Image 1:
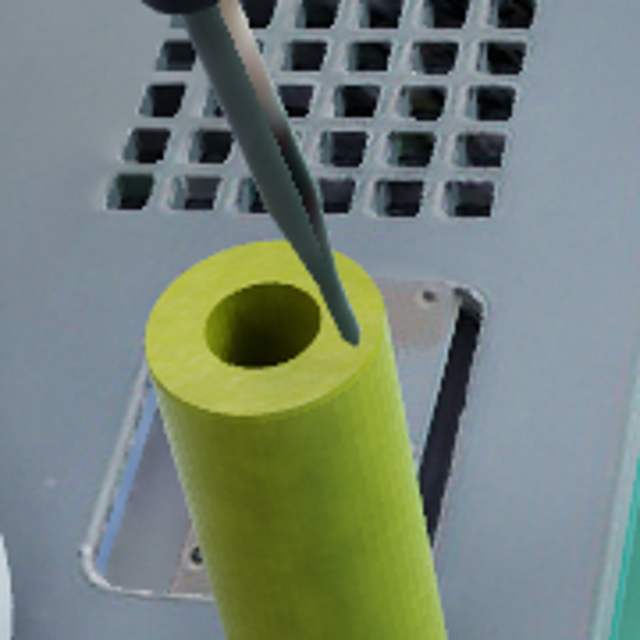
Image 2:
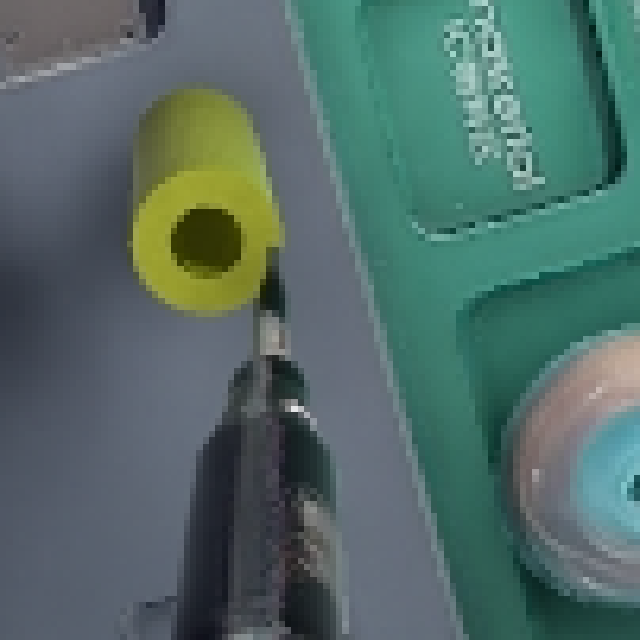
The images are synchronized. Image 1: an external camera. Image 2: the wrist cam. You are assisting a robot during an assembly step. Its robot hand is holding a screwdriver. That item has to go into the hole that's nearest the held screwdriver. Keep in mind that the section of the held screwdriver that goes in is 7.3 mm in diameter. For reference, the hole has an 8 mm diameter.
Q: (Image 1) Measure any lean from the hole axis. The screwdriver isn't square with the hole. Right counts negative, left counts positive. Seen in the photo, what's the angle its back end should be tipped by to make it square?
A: -8°
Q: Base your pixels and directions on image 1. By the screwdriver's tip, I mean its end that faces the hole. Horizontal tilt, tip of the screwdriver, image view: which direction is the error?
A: Right
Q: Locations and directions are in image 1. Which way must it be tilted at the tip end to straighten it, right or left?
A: left
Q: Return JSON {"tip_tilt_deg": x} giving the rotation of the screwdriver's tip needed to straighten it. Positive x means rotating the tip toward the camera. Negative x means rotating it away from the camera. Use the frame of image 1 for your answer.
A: {"tip_tilt_deg": 3}
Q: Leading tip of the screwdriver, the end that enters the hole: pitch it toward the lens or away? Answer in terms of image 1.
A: Toward the lens
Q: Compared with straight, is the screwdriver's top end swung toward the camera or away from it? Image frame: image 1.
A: The top end is swung toward the camera.
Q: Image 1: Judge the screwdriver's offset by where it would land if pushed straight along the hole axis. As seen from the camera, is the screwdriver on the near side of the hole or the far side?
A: near
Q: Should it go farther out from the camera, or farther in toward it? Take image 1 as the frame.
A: Farther out from the camera, 4.5 mm.
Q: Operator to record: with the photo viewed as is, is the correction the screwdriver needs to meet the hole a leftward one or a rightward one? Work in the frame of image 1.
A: Leftward
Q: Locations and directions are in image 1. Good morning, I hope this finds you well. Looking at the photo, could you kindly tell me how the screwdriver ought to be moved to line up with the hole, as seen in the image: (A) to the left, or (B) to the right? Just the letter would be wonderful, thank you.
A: A
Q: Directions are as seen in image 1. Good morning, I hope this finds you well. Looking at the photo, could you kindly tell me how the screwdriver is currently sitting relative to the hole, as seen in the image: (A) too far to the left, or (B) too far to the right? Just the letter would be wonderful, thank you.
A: B
